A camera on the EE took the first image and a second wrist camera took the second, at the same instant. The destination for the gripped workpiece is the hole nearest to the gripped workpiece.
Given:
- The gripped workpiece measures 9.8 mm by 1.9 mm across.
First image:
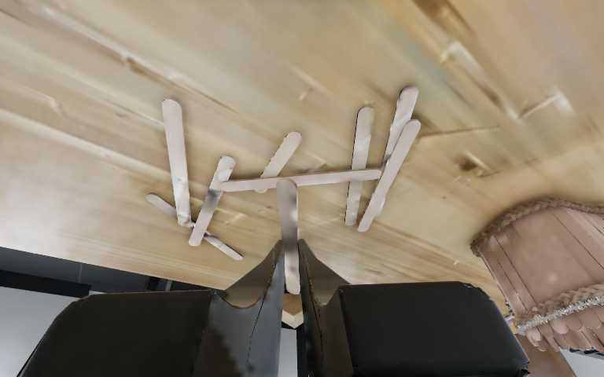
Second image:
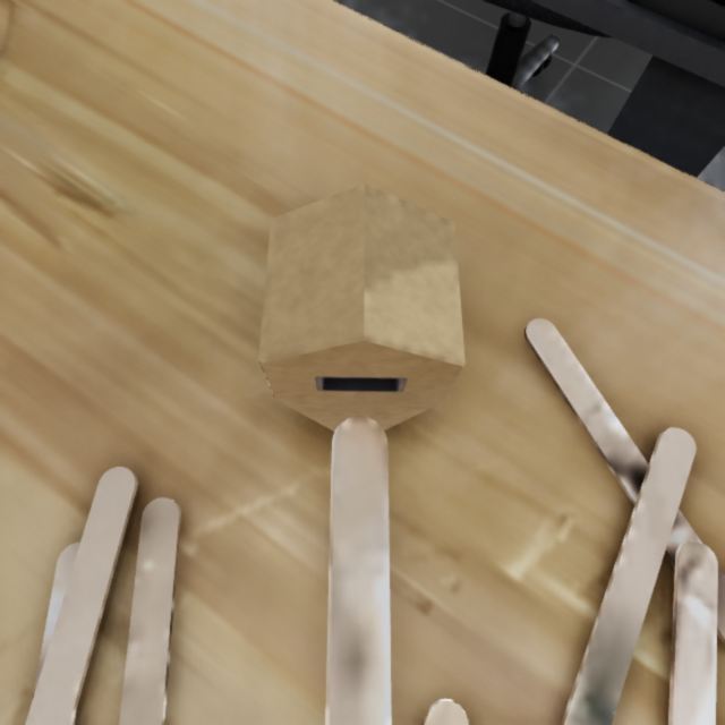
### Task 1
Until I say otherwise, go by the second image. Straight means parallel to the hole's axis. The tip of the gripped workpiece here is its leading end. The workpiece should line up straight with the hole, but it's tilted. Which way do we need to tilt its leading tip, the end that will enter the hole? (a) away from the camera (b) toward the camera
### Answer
a
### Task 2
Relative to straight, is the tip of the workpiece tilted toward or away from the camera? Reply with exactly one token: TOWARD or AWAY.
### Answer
TOWARD
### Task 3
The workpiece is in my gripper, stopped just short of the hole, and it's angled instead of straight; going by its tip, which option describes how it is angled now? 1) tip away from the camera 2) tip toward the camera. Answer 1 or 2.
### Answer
2
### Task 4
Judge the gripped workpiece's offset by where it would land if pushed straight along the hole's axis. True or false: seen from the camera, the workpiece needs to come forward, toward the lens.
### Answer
False
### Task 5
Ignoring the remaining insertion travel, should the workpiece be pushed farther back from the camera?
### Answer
Yes.
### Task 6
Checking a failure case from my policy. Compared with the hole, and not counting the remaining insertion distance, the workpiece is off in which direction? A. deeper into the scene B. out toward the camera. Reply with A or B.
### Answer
B
